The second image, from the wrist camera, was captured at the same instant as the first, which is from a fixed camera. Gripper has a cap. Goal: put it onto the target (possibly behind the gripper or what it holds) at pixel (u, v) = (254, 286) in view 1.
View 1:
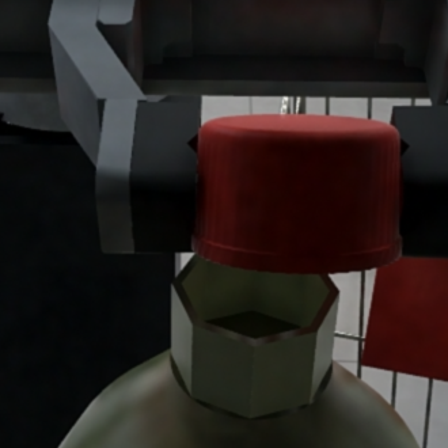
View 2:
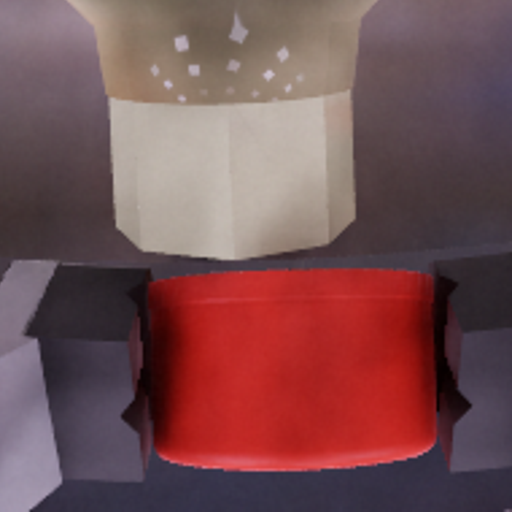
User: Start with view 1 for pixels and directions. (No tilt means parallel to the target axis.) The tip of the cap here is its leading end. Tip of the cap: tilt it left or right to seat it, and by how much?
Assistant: Left by 3°
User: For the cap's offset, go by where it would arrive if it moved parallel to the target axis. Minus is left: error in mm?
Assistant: 5.7 mm
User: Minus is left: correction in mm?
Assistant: -5.7 mm
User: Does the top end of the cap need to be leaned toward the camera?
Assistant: Yes
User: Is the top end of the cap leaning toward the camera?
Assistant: No
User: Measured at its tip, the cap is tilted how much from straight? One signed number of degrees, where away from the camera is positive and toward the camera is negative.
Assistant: -26°
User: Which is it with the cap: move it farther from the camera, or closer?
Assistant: Move it closer to the camera, 0.7 mm.
